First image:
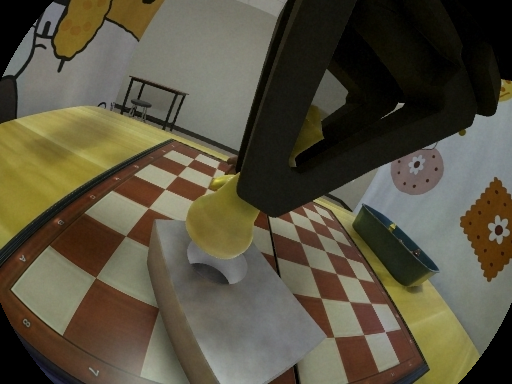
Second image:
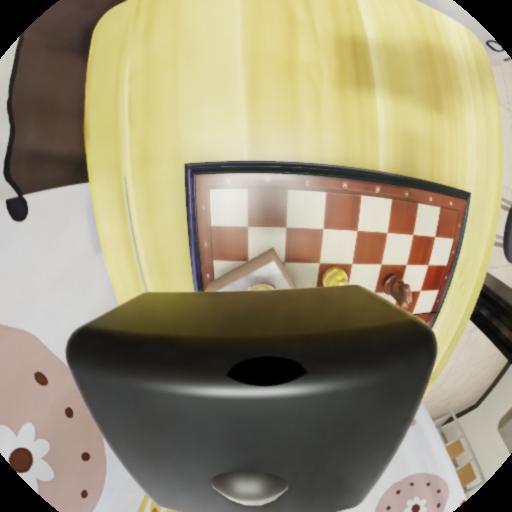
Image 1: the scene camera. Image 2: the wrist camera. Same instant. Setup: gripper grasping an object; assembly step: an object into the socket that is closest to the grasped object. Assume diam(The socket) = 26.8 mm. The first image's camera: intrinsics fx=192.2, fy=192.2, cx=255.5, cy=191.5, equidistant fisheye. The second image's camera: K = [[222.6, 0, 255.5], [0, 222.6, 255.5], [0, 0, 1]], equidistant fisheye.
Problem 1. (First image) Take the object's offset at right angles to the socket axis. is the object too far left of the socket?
yes
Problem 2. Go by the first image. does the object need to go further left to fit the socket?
no
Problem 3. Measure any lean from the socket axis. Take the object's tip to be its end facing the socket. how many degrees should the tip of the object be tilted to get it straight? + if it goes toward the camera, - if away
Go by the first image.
-3°
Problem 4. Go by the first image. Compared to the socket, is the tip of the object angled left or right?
Left.
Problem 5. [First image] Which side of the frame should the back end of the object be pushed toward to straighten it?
Left
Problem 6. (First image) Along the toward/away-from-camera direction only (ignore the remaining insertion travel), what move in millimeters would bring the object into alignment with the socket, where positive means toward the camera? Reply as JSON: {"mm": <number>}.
{"mm": -1.1}
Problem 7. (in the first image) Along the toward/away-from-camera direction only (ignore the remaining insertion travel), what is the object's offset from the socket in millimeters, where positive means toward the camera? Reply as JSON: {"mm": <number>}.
{"mm": 1.1}
